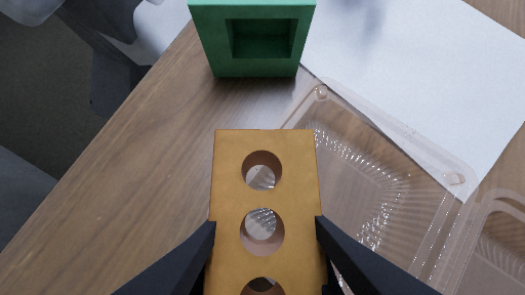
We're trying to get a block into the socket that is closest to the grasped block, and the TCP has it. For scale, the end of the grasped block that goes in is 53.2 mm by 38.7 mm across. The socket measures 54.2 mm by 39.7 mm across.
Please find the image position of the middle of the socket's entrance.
[261, 41]
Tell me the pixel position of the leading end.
[263, 140]
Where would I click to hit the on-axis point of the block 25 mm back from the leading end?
[263, 179]
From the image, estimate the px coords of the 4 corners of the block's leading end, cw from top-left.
[214, 128], [314, 128], [298, 148], [225, 148]
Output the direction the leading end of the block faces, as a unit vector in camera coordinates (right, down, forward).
[-0.01, -0.96, 0.29]
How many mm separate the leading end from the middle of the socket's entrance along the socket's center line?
91.1 mm
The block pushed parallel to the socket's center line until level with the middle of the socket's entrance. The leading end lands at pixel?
[261, 27]
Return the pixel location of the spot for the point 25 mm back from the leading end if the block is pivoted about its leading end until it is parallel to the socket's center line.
[264, 180]
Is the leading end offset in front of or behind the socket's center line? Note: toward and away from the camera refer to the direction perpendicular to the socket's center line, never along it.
In front
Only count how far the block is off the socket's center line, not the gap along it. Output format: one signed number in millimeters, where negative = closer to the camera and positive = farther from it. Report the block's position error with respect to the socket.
-12.6
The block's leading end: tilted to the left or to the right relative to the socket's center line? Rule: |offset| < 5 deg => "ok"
ok
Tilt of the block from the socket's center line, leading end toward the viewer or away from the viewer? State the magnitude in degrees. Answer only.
0.7 deg away
